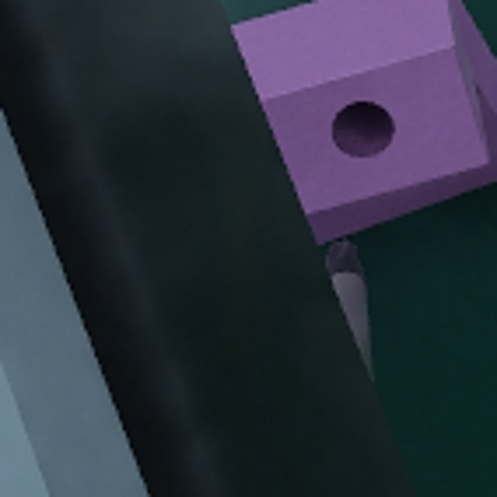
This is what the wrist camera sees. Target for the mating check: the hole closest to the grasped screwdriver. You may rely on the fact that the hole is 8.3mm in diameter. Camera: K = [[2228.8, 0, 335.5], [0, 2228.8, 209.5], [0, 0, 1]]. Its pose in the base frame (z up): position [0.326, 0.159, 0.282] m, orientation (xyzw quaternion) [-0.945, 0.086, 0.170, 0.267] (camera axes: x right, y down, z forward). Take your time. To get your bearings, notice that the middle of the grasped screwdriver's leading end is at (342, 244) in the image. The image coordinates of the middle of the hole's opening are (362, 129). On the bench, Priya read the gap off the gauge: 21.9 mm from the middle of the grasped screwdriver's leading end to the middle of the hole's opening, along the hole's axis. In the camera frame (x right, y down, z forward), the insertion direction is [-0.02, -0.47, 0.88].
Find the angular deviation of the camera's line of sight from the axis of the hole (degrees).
25.8

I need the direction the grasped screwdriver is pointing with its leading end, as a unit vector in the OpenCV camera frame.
[-0.01, -0.38, 0.93]

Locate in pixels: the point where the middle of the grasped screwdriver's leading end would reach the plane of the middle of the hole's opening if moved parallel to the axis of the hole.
(338, 165)

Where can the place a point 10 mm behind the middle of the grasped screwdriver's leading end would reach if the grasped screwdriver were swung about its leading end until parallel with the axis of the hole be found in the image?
(345, 284)

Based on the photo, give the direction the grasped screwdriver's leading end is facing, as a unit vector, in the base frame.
[-0.17, 0.81, -0.56]

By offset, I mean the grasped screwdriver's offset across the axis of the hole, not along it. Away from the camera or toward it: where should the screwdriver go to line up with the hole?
Toward it

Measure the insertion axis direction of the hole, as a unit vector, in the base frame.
[-0.15, 0.87, -0.48]

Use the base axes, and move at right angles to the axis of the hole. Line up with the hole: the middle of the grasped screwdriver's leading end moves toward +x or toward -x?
+x

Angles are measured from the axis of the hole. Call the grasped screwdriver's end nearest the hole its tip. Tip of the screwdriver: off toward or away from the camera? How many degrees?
Away, 5.6°

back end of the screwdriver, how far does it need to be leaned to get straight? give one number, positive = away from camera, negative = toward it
+5.6°
